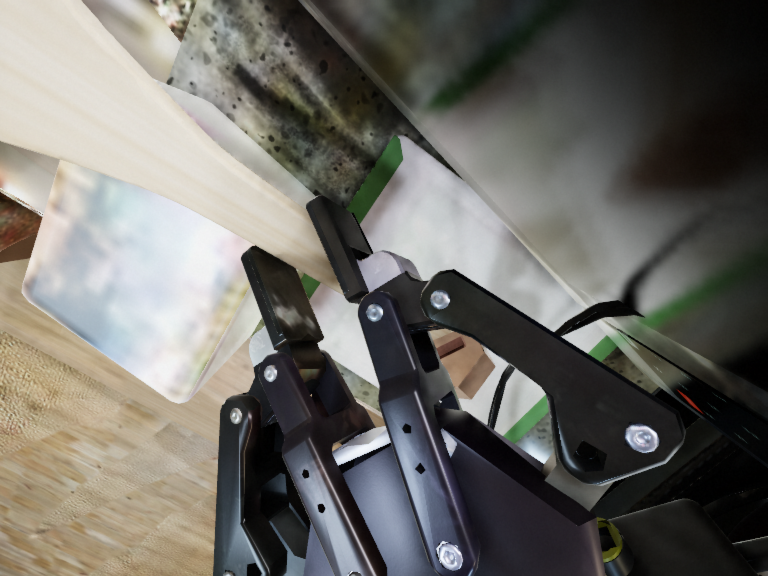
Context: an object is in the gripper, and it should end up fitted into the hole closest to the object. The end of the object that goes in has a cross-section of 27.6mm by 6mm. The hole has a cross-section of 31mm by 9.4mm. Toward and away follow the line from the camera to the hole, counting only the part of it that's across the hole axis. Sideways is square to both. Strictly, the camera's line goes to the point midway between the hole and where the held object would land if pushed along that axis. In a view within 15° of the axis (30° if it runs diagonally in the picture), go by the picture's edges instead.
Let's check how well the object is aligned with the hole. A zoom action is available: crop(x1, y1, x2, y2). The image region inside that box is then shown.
crop(410, 290, 530, 410)
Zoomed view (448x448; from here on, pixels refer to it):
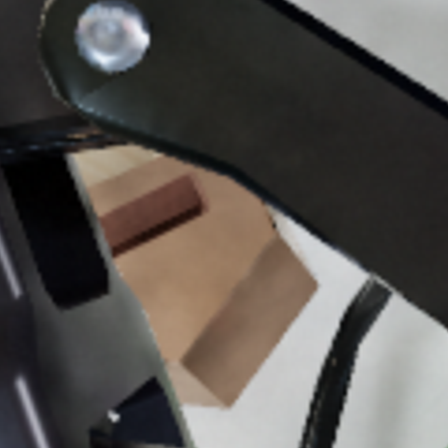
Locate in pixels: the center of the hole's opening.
(127, 227)
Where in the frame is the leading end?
(130, 155)
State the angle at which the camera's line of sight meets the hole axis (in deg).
34
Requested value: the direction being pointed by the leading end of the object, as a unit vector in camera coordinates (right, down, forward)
[0.51, 0.34, 0.79]
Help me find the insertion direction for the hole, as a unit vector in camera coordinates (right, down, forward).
[0.52, 0.54, 0.66]
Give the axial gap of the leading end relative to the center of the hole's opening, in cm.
1.59
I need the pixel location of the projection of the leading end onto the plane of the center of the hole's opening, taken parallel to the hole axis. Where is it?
(162, 191)
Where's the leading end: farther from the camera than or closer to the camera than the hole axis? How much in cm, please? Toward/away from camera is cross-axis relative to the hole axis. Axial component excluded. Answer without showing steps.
0.07 cm farther
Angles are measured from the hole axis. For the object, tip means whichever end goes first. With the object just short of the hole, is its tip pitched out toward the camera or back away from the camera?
Back away from the camera
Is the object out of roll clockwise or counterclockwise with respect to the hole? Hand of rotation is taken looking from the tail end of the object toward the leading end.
Clockwise
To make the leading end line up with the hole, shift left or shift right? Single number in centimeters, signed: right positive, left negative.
-0.97
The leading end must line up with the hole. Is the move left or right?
Left
